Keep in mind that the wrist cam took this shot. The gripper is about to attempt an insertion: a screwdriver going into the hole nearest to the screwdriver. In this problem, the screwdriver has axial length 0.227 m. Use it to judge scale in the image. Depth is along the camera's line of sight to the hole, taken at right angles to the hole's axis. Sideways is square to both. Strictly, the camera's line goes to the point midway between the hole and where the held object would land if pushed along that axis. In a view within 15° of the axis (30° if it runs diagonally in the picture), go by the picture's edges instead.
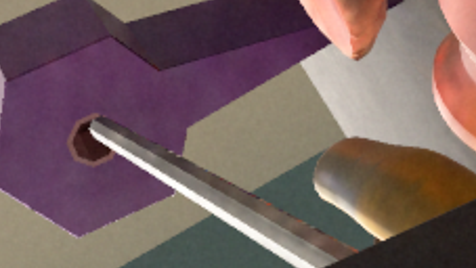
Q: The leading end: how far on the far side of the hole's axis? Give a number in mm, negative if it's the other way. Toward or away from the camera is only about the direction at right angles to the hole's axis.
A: -7.5
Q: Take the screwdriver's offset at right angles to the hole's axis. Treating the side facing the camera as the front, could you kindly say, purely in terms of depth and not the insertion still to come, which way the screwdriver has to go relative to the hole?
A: Toward the back
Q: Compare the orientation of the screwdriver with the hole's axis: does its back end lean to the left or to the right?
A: right
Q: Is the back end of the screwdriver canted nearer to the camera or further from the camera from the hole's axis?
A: nearer
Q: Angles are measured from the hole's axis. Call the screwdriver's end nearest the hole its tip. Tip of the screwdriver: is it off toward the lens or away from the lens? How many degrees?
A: Away from the lens, 11°
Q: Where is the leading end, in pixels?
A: (100, 127)
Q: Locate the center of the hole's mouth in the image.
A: (94, 140)
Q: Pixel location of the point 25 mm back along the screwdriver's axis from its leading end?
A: (138, 145)
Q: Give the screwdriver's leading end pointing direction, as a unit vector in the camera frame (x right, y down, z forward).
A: [-0.34, -0.16, 0.93]
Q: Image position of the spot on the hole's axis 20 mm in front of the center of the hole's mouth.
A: (115, 178)
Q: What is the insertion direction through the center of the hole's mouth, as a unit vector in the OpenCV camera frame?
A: [-0.27, -0.40, 0.88]
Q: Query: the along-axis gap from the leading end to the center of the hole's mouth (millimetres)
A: 12.1
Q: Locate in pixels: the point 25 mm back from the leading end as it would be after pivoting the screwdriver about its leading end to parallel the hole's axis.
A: (129, 177)
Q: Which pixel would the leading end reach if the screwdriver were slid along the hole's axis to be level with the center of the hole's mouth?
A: (88, 106)
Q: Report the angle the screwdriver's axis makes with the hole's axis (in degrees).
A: 15
